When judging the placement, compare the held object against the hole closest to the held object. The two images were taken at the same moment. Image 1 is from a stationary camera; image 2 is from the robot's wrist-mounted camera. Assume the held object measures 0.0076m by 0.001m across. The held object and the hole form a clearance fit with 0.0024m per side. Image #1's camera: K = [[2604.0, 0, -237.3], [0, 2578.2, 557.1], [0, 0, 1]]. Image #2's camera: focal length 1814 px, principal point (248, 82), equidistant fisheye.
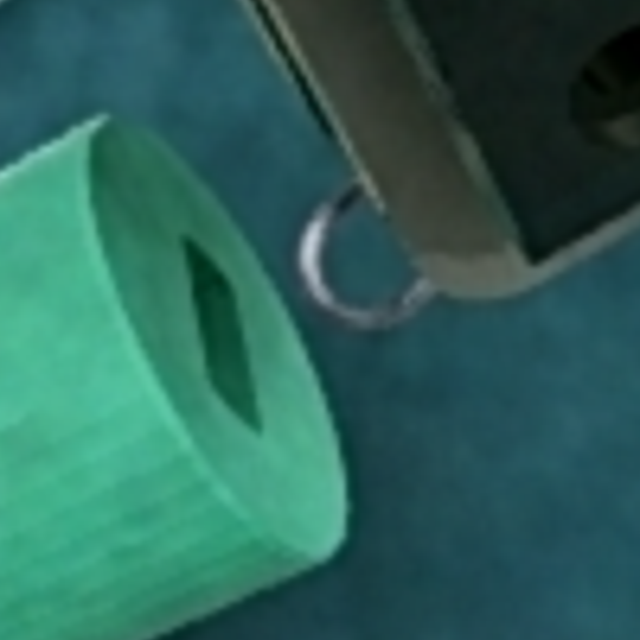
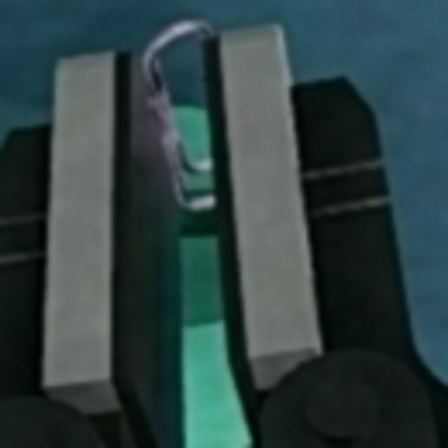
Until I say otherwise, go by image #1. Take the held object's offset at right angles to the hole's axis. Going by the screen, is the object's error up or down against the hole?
The error is down on the screen.
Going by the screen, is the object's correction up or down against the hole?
The correction is up on the screen.
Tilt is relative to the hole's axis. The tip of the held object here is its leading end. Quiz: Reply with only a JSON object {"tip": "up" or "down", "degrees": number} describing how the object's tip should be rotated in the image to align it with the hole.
{"tip": "up", "degrees": 12}
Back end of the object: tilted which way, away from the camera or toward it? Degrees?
Away from the camera, 7°
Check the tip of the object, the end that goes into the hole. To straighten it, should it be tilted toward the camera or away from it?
Away from it
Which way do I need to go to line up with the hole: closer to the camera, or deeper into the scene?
Deeper into the scene.
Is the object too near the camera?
Yes
